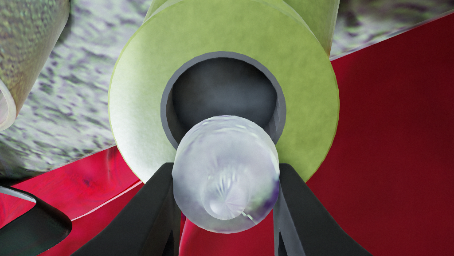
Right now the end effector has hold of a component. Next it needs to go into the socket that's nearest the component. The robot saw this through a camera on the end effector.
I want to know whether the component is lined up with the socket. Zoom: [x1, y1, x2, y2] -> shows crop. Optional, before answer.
[110, 6, 360, 256]
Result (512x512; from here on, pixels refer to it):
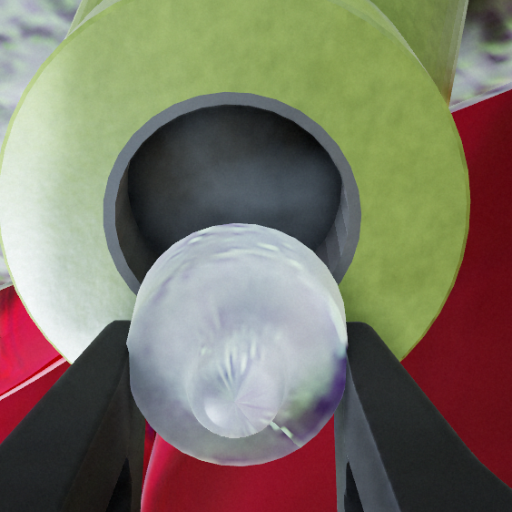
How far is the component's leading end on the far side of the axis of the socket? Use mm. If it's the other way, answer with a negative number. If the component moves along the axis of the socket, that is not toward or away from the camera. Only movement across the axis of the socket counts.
+7
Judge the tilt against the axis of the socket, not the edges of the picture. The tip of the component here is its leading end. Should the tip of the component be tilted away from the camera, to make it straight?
No
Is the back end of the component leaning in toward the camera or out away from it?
toward
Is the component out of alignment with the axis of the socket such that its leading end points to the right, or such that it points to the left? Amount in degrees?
0 degrees
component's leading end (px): (239, 321)
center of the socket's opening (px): (231, 219)
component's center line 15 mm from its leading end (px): (236, 376)
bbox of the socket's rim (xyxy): [115, 104, 349, 326]
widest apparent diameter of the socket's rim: 234 px
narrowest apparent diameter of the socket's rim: 220 px
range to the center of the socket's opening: 12.7 cm
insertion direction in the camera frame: [0.02, -0.36, 0.93]
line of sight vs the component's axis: 20 degrees
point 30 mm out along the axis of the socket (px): (223, 329)
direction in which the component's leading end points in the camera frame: [0.02, -0.28, 0.96]
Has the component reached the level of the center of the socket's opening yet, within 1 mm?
no
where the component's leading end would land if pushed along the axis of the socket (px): (241, 278)
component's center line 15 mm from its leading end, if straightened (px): (236, 387)
